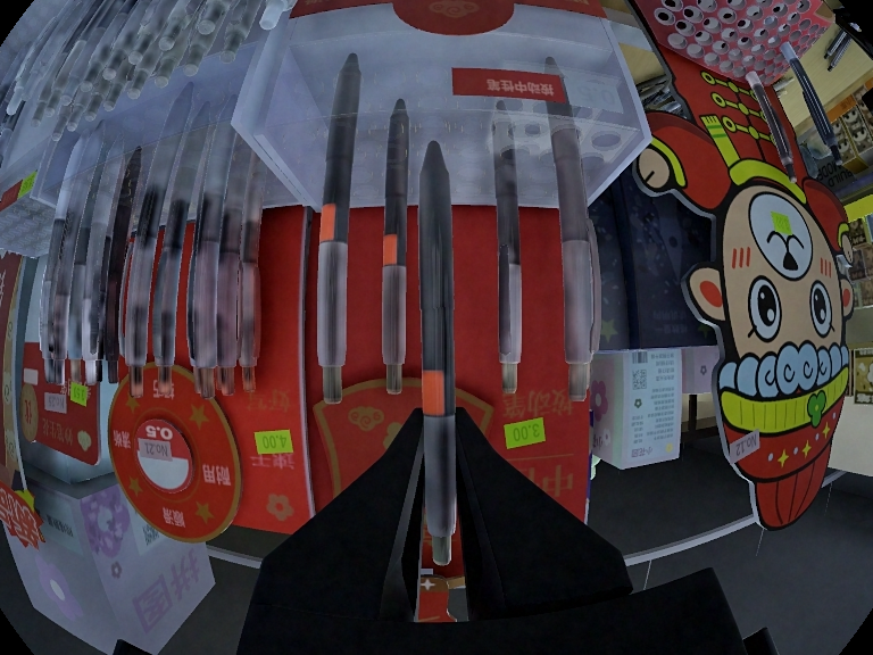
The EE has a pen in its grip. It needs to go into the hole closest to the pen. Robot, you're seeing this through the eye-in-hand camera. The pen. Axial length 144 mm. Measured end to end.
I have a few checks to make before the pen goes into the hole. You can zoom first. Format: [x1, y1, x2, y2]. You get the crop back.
[320, 80, 510, 270]
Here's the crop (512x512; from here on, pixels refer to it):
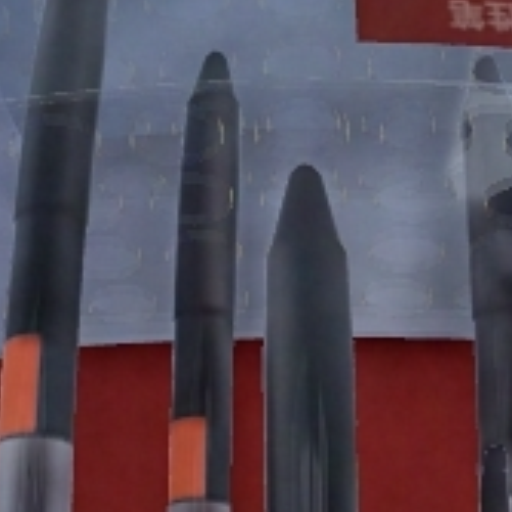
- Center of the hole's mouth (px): (301, 135)
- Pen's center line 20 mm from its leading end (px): (307, 305)
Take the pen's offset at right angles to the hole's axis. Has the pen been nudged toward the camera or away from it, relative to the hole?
Toward it
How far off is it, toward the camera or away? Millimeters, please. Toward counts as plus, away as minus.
+5.5 mm
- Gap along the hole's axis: 9.7 mm
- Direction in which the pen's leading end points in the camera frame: [-0.02, -1.00, 0.05]
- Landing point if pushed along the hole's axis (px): (304, 111)
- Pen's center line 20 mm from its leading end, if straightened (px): (305, 302)
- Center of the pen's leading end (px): (304, 168)
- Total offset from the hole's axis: 5.5 mm
